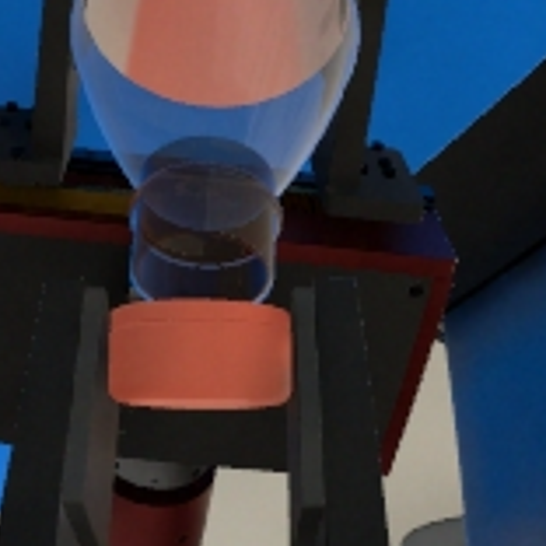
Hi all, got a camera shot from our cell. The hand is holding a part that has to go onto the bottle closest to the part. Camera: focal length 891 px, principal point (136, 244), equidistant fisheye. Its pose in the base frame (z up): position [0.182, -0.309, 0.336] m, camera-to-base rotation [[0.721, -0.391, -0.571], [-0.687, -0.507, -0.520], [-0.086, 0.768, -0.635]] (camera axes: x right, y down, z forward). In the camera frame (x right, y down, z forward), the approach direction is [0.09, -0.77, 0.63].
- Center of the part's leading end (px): (200, 313)
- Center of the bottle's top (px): (202, 277)
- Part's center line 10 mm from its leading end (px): (199, 373)
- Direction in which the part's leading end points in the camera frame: [0.03, -0.97, 0.24]
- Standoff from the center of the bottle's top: 10.9 mm
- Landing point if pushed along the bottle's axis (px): (203, 261)
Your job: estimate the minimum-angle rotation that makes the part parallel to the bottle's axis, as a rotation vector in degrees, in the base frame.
[-21, 16, 0]
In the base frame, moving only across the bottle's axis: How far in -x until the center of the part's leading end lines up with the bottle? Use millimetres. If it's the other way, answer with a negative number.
3.0
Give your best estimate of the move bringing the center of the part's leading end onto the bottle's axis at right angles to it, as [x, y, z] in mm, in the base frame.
[-3.0, -3.1, 0.0]
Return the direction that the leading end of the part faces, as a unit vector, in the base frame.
[0.26, 0.35, -0.90]
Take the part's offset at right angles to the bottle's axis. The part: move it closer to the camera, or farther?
Farther
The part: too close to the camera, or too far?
Too close
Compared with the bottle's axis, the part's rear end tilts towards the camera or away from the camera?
Away
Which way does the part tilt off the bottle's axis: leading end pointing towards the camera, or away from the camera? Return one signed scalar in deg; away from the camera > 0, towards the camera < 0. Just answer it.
-26
